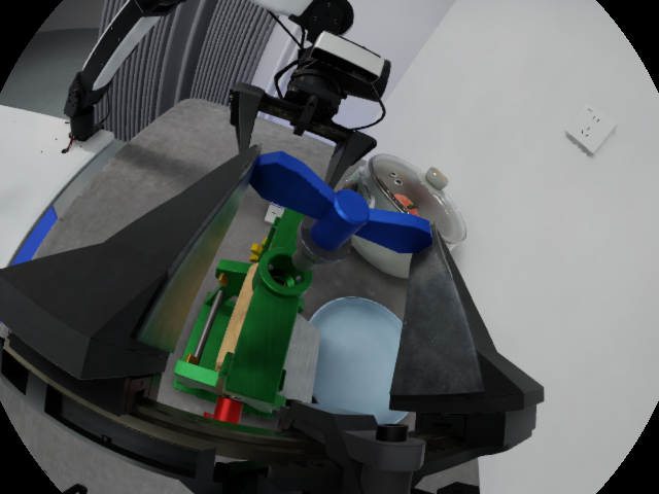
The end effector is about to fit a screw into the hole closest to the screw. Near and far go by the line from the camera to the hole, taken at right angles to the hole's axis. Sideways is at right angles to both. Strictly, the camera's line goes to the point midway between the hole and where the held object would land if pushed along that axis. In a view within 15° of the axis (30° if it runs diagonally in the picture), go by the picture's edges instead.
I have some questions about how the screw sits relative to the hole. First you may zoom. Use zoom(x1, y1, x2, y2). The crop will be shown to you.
zoom(230, 180, 360, 310)
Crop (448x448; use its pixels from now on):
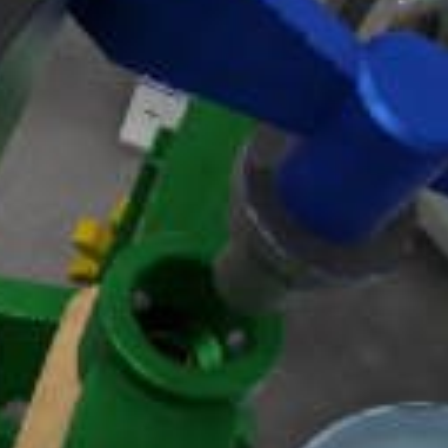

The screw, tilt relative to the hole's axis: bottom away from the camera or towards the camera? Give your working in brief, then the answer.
If it were straight, the screw would be seen about 41° from end-on
It's seen about 31° from end-on
Its upper end leans 41 - 31 = 10° towards the camera, so its bottom points away from the camera
Answer: Away

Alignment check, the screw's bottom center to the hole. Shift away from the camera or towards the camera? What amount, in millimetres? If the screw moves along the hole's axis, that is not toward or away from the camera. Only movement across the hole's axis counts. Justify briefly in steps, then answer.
Bottom at (248, 282), hole at (195, 309)
Gap along the axis ≈ 7.7 mm
Pushed straight in, it lands at (230, 310)
Its miss has a component of 17.6 px away from the camera
Scale that way ≈ 5.06 px/mm
Offset = 17.6 / 5.06 = 3.5 mm
Answer: Towards, 3.5 mm
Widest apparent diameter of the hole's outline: 130 px
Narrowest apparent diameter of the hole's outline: 102 px
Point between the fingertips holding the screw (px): (413, 46)
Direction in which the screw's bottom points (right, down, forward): [-0.43, 0.43, 0.79]
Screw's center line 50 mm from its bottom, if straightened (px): (413, 33)
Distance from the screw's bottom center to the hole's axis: 5.8 mm
